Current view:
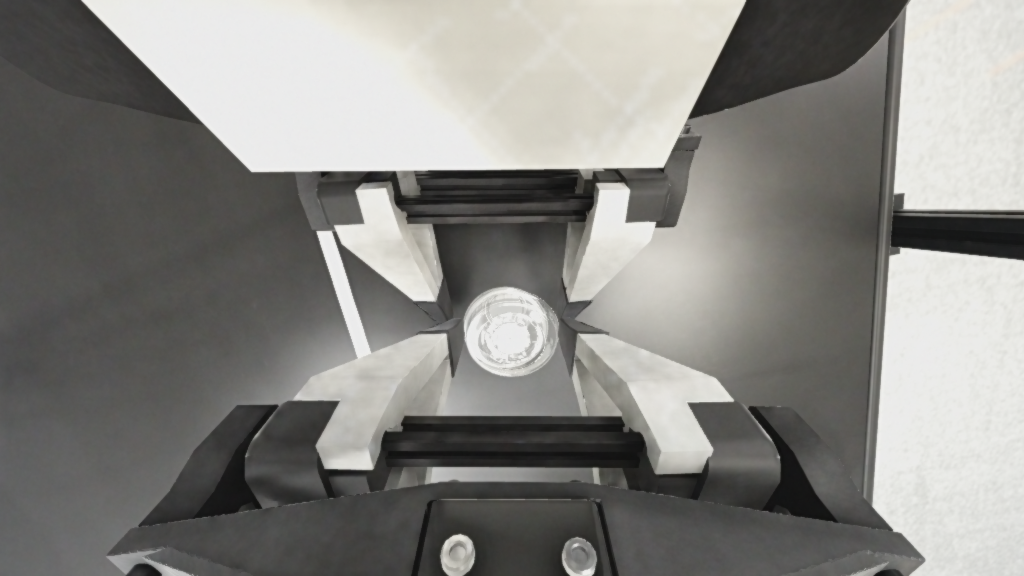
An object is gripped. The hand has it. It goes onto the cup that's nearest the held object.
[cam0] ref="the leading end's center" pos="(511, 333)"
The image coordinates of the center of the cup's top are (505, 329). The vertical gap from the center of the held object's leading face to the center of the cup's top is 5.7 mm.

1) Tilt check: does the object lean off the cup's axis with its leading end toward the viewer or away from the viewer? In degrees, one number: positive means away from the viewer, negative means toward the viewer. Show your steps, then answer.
Leading end at (511, 333)
10 mm back along its center line: (511, 345)
If it were straight, that would be at (511, 341)
The difference has a component of 4.3 px away from the viewer
At about 1.99 px/mm, that's 4.3 / 1.99 = 2.2 mm
Its tail end leans asin(2.2 / 10) = 13° that way, so its leading end points toward the viewer
So: -13

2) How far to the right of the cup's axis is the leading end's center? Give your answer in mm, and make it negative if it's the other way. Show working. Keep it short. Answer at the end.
Leading end at (511, 333), cup at (505, 329)
Gap along the axis ≈ 5.7 mm
Pushed straight on, it lands at (511, 329)
Its miss has a component of 5.8 px to the right
Scale that way ≈ 1.95 px/mm
Offset = 5.8 / 1.95 = 3.0 mm
So: 3.0
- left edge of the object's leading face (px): (462, 333)
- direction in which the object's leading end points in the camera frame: [0.00, -0.44, 0.90]
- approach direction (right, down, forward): [-0.01, -0.23, 0.97]
